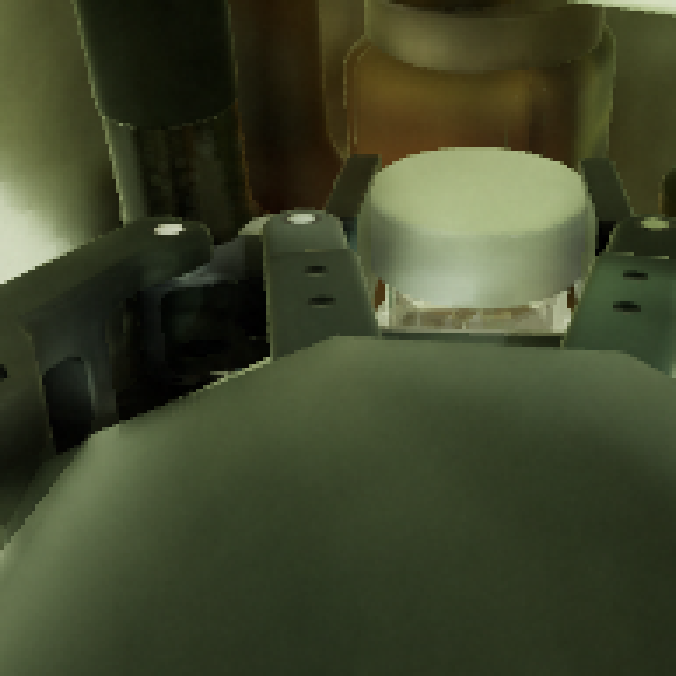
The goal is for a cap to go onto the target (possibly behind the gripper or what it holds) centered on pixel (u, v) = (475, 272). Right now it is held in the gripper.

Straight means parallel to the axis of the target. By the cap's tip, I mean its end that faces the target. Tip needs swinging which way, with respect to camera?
Away from the camera.
